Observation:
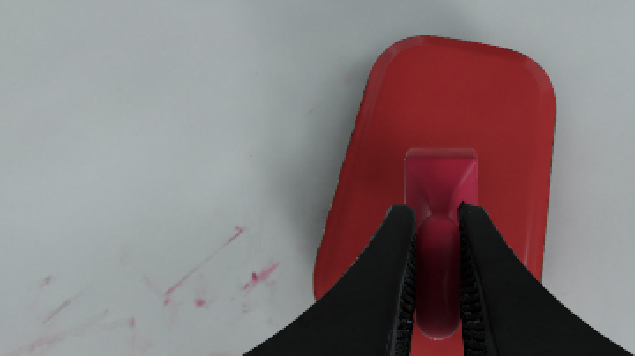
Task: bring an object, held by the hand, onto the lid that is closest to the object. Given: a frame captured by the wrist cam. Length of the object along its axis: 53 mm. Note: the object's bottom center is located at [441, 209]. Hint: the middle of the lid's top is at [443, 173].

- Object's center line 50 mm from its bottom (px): [437, 281]
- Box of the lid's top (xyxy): [330, 44, 538, 341]
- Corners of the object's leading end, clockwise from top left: [408, 146], [475, 147], [474, 270], [409, 270]
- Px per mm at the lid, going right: 2.5
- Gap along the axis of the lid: 28 mm
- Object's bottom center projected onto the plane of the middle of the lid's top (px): [440, 227]
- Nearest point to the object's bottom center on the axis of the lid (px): [445, 148]
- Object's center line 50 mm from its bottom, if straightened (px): [446, 157]

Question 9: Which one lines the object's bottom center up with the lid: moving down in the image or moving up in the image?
Up

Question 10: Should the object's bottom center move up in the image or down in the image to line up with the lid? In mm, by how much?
Up, 21 mm

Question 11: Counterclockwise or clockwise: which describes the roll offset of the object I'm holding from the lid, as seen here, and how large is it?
Counterclockwise, 11°.

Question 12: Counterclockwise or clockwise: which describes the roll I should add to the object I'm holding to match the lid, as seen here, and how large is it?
Clockwise, 11°.

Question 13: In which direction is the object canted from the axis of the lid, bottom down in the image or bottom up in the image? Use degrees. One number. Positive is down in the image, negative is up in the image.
-32

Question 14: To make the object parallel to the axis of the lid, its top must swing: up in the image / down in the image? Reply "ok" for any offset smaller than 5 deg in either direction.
Up

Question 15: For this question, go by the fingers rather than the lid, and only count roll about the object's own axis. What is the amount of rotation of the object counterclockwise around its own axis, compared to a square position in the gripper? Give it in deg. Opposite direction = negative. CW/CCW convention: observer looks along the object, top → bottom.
1

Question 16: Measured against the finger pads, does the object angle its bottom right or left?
Right

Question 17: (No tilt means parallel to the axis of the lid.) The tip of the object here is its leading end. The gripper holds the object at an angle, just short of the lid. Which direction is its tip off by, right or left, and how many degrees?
Right, 2 degrees

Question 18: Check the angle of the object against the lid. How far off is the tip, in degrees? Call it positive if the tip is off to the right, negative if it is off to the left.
+2°
